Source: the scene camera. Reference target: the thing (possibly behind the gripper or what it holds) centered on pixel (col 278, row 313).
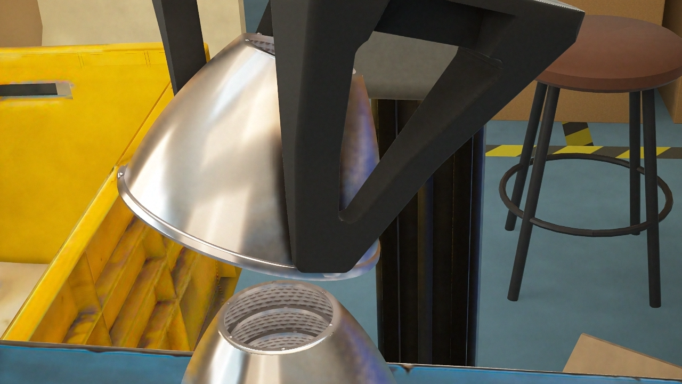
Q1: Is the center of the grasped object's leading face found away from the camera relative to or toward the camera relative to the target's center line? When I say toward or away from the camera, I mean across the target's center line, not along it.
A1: Away
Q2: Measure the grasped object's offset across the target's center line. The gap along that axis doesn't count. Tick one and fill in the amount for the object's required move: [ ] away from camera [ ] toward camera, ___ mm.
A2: Toward camera, 16.6 mm
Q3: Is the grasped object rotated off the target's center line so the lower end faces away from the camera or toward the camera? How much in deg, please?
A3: Toward, 8°
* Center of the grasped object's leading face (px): [251, 215]
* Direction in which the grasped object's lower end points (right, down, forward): [-0.31, 0.91, 0.29]
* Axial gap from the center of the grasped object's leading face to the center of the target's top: 20.8 mm
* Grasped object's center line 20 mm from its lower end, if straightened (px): [244, 146]
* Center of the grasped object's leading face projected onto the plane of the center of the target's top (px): [258, 280]
